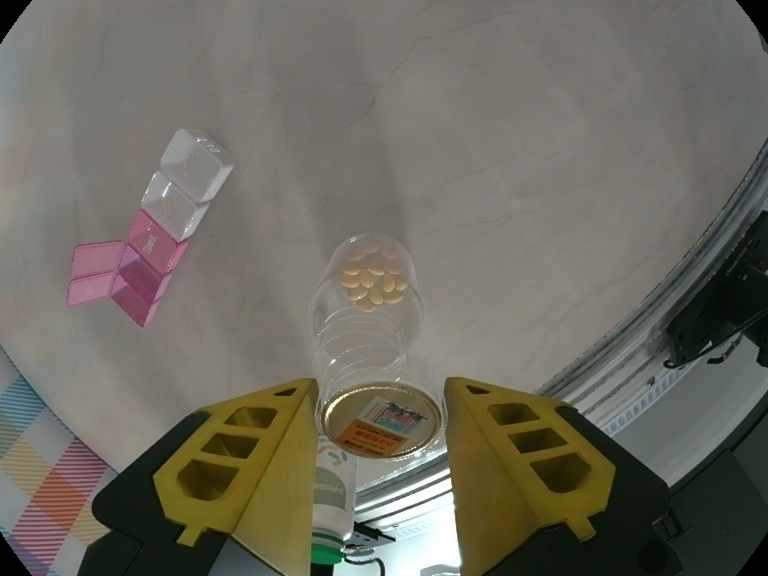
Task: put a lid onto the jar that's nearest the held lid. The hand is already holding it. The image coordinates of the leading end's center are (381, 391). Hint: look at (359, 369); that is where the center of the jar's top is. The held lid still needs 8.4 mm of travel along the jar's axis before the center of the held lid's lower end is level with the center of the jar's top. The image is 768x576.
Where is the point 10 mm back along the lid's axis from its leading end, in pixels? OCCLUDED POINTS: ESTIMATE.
(381, 414)

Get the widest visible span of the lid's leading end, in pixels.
120

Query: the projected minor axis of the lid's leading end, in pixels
86

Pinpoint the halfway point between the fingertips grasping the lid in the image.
(380, 389)

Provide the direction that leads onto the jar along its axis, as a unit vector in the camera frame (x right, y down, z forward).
[0.01, -0.41, 0.91]

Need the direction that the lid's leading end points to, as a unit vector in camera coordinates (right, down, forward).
[0.01, -0.41, 0.91]

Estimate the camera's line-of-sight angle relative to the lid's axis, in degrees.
43.4

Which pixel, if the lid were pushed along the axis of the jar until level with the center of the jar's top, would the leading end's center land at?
(382, 375)

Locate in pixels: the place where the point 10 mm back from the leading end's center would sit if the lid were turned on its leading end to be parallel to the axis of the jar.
(381, 414)

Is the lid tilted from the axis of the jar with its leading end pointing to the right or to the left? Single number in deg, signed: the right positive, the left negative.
-0.2

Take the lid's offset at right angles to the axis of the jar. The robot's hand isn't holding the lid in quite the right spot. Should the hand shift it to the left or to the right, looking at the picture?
It should shift it to the left.

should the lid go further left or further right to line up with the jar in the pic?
further left

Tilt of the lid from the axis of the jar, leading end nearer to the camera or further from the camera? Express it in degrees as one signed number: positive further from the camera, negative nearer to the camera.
-0.3

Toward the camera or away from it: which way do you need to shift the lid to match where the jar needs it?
Toward

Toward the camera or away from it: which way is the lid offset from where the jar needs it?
Away
